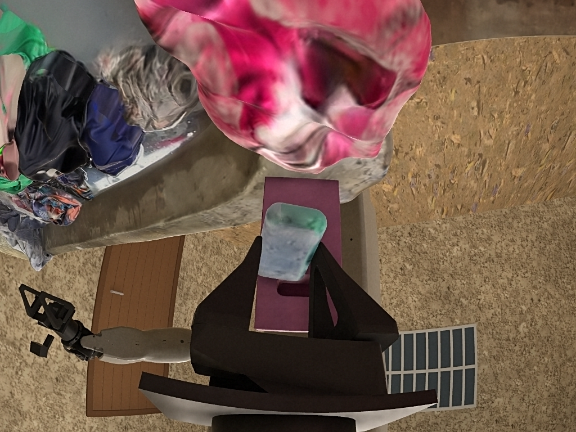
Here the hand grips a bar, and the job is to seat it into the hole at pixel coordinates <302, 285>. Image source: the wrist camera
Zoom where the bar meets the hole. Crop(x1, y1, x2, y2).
crop(170, 170, 360, 360)
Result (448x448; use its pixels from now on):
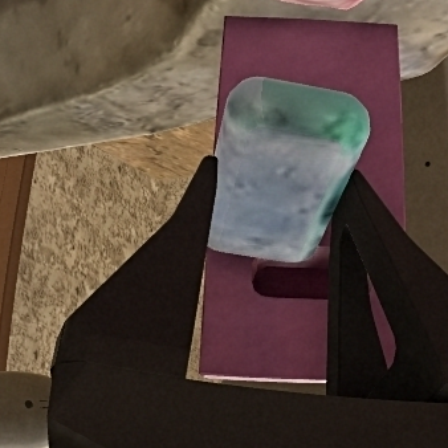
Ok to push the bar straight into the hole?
No. Tilt the bar's tail end 10° left and 20° down in the image, pivoting on its leading end. Turn it 3° counterclockwise, as seen from its tail end. Move the bar 18.2 mm right and 5.4 mm down in the image. Then guide it straight in.
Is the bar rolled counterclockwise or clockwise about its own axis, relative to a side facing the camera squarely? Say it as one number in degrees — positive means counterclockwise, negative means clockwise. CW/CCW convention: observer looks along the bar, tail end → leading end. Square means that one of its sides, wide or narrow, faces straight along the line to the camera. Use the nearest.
12
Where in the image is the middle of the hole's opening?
(312, 272)
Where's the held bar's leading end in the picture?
(254, 245)
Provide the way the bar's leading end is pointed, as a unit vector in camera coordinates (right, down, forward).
[-0.21, 0.69, 0.69]
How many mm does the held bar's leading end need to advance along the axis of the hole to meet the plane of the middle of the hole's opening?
Unclear when looking along the axis: about 10 to 32 mm. A look from the side would help.
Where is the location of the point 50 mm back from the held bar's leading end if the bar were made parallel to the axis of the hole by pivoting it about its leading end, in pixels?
(256, 195)
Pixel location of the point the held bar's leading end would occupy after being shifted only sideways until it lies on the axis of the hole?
(317, 263)
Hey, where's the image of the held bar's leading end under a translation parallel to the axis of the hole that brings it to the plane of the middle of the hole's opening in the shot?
(254, 254)
